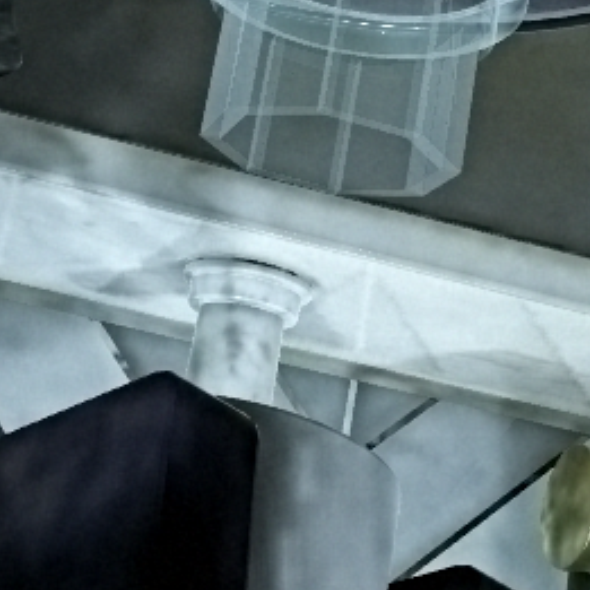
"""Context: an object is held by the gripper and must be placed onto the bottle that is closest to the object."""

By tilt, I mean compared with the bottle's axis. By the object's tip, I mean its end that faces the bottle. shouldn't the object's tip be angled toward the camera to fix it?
yes
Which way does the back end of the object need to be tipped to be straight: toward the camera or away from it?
The back end needs to be tipped away from the camera.
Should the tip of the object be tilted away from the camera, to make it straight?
No
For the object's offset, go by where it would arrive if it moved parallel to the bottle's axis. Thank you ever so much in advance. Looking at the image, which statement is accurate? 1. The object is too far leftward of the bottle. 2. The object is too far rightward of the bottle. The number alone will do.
1
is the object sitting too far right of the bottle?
no
